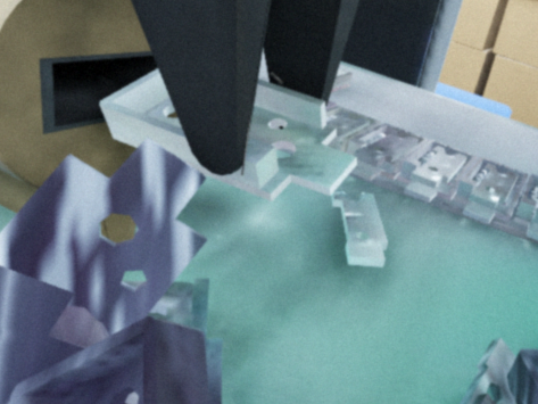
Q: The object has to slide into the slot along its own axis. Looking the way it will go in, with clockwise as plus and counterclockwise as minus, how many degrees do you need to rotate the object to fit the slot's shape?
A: +20°
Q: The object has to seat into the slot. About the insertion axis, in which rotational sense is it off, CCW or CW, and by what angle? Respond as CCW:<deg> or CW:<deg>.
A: CCW:20
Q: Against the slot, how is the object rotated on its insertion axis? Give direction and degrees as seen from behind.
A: Anticlockwise 20°
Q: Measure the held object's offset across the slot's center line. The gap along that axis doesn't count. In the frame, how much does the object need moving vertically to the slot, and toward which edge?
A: 1 mm, toward the bottom edge
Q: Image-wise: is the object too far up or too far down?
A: Too far up
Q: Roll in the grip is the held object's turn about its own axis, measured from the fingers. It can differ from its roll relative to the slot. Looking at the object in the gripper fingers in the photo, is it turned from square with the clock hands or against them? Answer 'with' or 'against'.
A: against
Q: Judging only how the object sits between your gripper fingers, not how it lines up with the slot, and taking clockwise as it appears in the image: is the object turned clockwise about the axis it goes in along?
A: No
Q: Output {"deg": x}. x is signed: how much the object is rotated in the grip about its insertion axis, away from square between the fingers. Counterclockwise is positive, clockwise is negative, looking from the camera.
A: {"deg": 20}
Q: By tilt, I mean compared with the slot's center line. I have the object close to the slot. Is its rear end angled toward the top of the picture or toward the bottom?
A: Top
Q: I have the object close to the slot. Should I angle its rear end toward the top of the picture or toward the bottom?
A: Bottom
